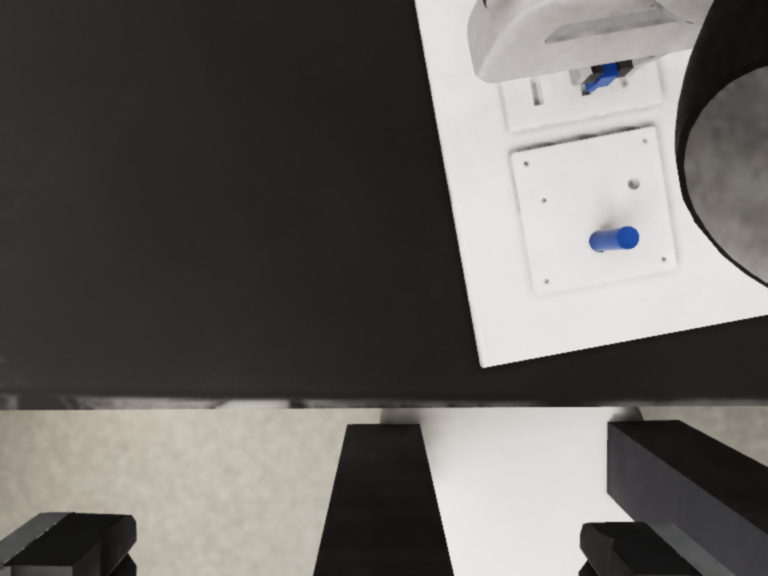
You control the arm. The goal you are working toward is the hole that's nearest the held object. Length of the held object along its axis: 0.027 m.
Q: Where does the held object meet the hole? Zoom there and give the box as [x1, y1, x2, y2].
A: [540, 30, 640, 130]
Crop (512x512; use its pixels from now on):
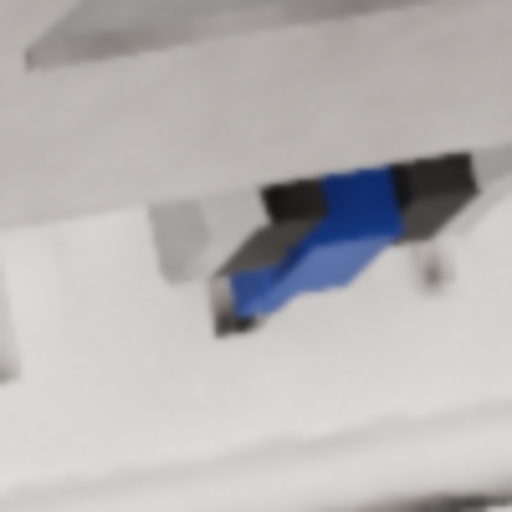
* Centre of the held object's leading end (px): [254, 256]
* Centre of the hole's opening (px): [240, 266]
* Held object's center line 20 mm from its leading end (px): [321, 186]
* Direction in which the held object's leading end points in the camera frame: [-0.01, 0.02, 1.00]
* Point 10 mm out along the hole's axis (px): [270, 239]
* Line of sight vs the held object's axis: 33°
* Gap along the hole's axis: 10 mm
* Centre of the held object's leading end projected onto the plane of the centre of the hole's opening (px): [224, 283]
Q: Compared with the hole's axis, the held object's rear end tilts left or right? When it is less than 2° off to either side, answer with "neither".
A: neither
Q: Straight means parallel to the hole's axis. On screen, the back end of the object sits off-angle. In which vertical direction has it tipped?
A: Up
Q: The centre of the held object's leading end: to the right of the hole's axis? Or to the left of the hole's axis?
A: Left
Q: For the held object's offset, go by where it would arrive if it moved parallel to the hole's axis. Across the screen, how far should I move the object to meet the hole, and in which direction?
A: 2 mm to the right
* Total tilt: 4°
